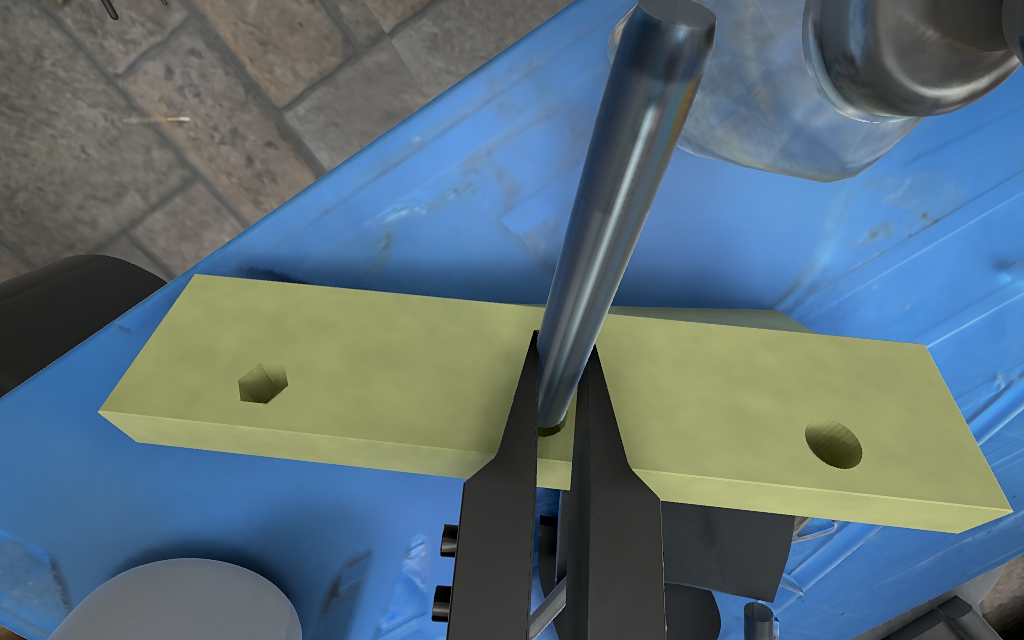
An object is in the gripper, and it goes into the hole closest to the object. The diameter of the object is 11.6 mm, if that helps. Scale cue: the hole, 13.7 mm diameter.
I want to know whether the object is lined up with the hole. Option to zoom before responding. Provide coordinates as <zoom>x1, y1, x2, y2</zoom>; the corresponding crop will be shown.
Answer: <zoom>460, 280, 650, 470</zoom>
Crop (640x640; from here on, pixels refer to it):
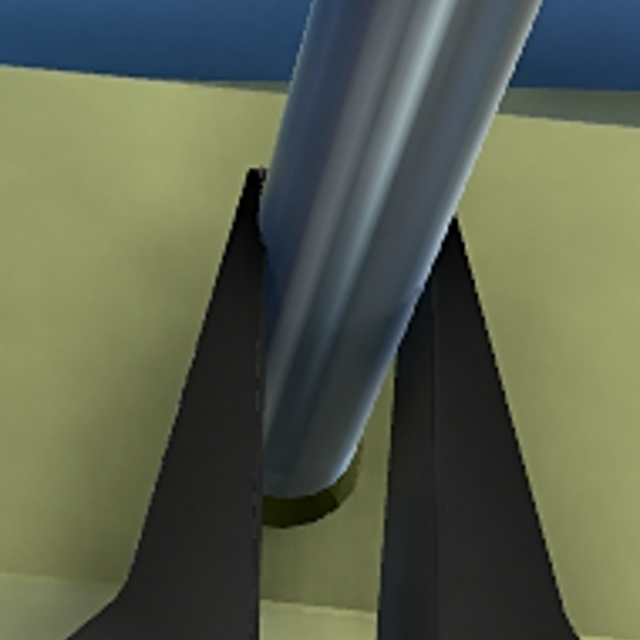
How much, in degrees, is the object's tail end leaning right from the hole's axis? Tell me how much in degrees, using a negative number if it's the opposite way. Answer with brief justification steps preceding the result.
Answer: Leading end at [280, 426]
30 mm back along its center line: [360, 191]
If it were straight, that would be at [319, 187]
The difference has a component of 40.7 px right
At about 16.49 px/mm, that's 40.7 / 16.49 = 2.5 mm
Its tail end leans asin(2.5 / 30) = 5° that way, so its leading end points left
=> 5
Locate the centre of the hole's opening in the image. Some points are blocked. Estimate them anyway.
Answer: [275, 445]
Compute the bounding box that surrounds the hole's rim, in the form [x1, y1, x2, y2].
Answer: [185, 366, 364, 528]
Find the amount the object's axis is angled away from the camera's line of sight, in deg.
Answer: 30 degrees
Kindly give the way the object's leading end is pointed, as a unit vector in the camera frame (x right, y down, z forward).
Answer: [-0.11, 0.62, 0.78]
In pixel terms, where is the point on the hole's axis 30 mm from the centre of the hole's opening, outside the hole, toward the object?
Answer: [312, 217]
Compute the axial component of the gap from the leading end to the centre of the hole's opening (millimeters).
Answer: 3.8 mm
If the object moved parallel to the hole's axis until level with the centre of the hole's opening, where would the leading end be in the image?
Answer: [276, 451]
